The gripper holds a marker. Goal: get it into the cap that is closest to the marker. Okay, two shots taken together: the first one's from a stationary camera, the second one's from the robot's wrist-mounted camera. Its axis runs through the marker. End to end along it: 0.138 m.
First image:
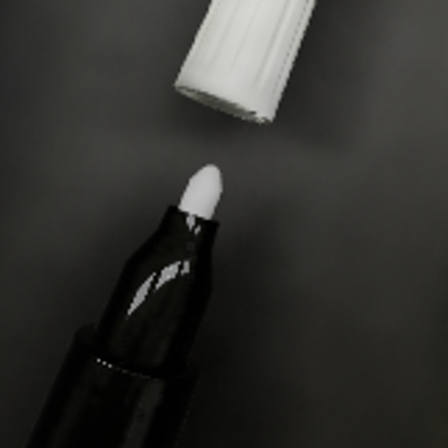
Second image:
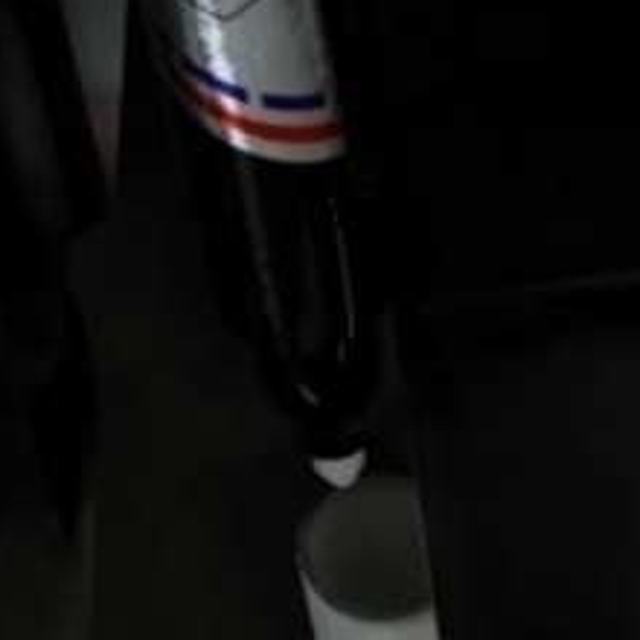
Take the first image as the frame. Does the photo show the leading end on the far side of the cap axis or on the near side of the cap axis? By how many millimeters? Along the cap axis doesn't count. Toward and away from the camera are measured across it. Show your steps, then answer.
The first image: leading end at (214, 164), cap at (222, 106)
The second image: leading end at (343, 480), cap at (379, 538)
Let g be the gap along the axis, d the offset away from the first image's camera, and s the offset to the right in the first image
s ≈ 1.8 mm
In the first image it looks 7.0 mm out along the axis: 1.0 g + 0.1 d = 7.0
In the second image it looks 4.3 mm out along the axis: 0.62 g + 0.76 d + 0.2 s = 4.3
Solving: g = 7.1 mm, d = -0.6 mm
So: Near side, 0.6 mm
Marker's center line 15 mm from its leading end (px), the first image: (163, 291)
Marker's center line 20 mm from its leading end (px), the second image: (304, 285)
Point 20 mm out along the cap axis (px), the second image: (342, 350)
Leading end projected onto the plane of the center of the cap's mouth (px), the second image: (356, 545)
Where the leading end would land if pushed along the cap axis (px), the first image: (235, 110)
